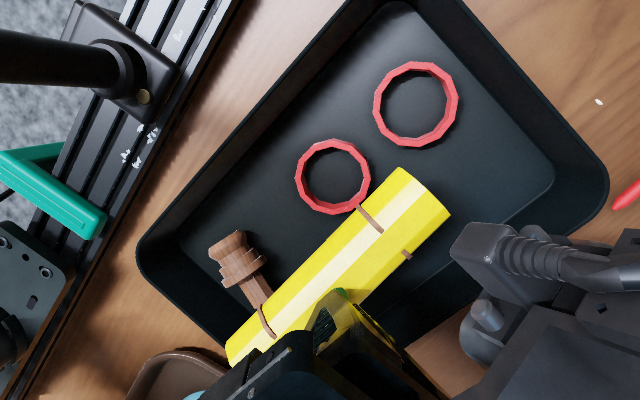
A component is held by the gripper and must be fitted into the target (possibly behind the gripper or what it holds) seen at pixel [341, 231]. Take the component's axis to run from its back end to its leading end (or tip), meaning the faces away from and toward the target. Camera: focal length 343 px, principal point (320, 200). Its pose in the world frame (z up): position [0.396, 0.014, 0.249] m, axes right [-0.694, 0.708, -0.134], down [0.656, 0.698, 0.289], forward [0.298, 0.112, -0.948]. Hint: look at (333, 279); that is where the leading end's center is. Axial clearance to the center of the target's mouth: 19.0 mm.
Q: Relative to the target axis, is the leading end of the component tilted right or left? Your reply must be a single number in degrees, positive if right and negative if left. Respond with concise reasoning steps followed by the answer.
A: Leading end at (333, 279)
10 mm back along its center line: (335, 286)
If it were straight, that would be at (332, 287)
The difference has a component of 3.6 px right
At about 1.72 px/mm, that's 3.6 / 1.72 = 2.1 mm
Its back end leans asin(2.1 / 10) = 12° that way, so its leading end points left
Answer: -12
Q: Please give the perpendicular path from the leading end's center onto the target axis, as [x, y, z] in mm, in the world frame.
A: [-19.3, -14.5, 0.0]
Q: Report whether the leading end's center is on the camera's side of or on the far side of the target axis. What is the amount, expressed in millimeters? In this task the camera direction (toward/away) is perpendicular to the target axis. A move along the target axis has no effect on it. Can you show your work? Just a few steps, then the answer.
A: Leading end at (333, 279), target at (341, 231)
Gap along the axis ≈ 19.0 mm
Pushed straight in, it lands at (336, 264)
Its miss has a component of 33.6 px away from the camera
Scale that way ≈ 1.4 px/mm
Offset = 33.6 / 1.4 = 24.0 mm
Answer: 24.0 mm to the far side
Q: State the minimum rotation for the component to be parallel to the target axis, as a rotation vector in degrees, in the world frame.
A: [7, 11, 0]
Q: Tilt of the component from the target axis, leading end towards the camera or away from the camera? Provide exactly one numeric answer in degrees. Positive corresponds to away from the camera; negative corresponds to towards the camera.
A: 5
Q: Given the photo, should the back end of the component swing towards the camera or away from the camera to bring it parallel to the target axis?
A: Away
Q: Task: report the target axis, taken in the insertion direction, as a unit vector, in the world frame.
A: [0.00, 0.00, -1.00]
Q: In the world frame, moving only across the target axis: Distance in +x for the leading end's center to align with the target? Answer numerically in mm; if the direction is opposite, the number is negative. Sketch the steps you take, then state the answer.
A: Move right ≈ -0.6 mm, along [-0.58, 0.81, 0.00]
Move away from the camera ≈ -24.1 mm, along [0.81, 0.58, 0.00]
x: -0.6 × -0.58 + -24.1 × 0.81 = -19.2 mm
Answer: -19.2
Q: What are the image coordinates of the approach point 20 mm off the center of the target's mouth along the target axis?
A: (339, 244)
